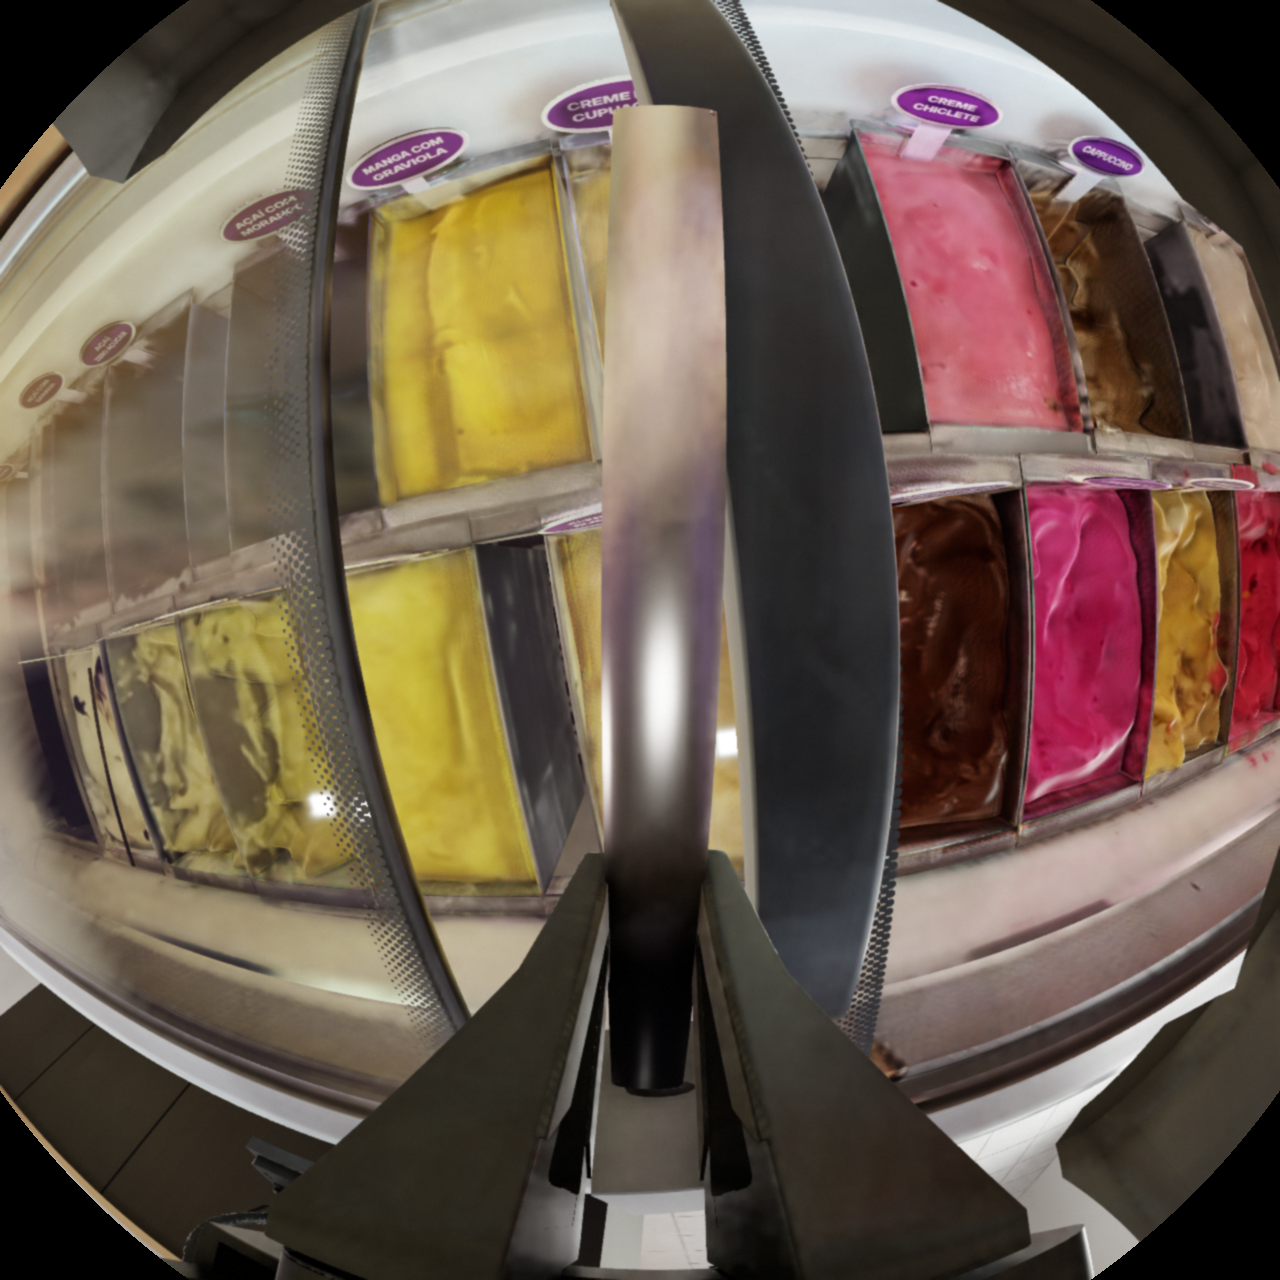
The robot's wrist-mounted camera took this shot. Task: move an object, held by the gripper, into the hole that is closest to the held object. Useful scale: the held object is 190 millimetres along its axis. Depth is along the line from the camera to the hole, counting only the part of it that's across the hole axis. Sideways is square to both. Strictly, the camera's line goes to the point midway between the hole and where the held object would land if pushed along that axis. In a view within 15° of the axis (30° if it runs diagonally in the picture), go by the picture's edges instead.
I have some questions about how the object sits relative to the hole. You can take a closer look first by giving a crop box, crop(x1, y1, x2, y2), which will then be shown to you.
crop(480, 910, 750, 1180)
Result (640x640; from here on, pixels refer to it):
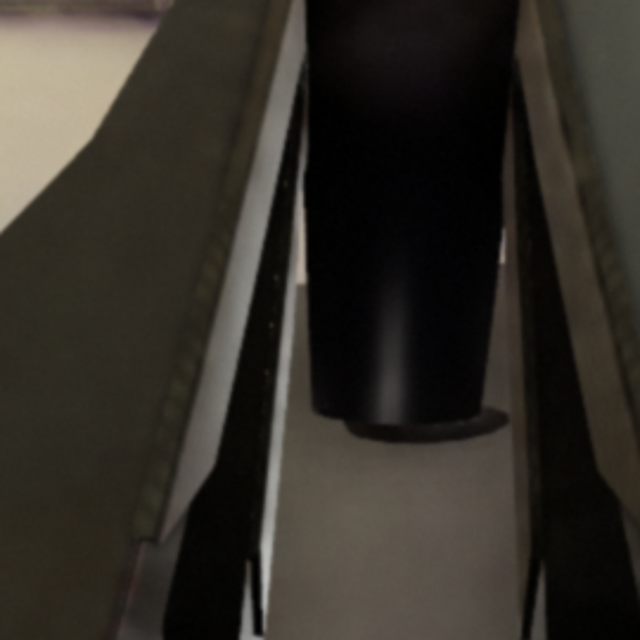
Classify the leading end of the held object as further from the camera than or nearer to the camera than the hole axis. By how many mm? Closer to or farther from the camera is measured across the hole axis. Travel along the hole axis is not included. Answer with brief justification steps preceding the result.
Leading end at (396, 413), hole at (424, 423)
Gap along the axis ≈ 20.1 mm
Pushed straight in, it lands at (424, 465)
Its miss has a component of 38.7 px nearer to the camera
Scale that way ≈ 7.74 px/mm
Offset = 38.7 / 7.74 = 5.0 mm
Final answer: Nearer, 5.0 mm
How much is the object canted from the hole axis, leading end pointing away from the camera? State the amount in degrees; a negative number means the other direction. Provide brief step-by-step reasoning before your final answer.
Leading end at (396, 413)
50 mm back along its center line: (409, 80)
If it were straight, that would be at (284, 192)
The difference has a component of 70.2 px further from the camera
At about 11.2 px/mm, that's 70.2 / 11.2 = 6.3 mm
Its rear end leans asin(6.3 / 50) = 7° that way, so its leading end points nearer to the camera
Final answer: -7
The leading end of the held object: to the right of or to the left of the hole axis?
Left
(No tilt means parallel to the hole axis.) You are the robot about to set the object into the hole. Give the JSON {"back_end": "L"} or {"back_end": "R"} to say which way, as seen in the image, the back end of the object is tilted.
{"back_end": "R"}
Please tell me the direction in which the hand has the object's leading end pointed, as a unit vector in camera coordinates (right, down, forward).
[-0.01, 0.98, 0.21]
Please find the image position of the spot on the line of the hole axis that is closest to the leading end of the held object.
(397, 366)
